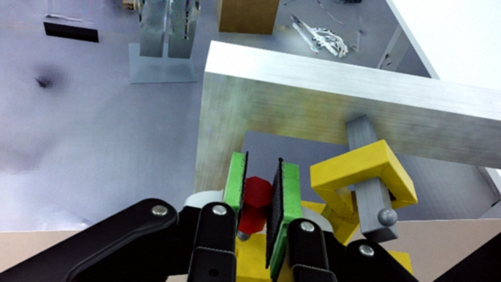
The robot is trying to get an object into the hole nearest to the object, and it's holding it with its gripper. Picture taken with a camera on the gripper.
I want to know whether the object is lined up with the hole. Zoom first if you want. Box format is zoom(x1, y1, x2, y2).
zoom(190, 182, 290, 282)
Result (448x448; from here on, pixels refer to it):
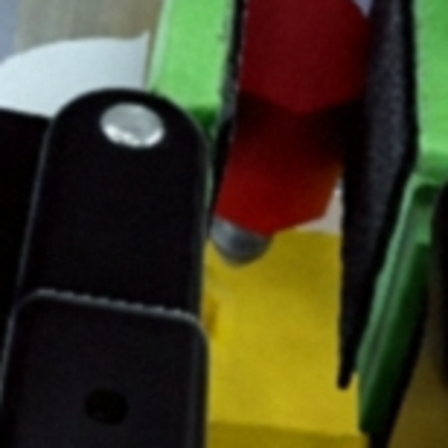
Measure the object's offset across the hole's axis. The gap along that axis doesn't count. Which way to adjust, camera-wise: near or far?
Near.
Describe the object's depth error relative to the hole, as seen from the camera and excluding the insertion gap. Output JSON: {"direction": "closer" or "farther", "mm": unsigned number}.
{"direction": "farther", "mm": 4}
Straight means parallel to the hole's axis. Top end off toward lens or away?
away
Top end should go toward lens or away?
toward
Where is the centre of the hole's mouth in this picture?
(180, 309)
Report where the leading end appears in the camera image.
(235, 254)
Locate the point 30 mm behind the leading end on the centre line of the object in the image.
(282, 89)
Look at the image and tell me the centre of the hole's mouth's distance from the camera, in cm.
20.1 cm
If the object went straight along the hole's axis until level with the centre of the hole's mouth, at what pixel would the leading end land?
(224, 288)
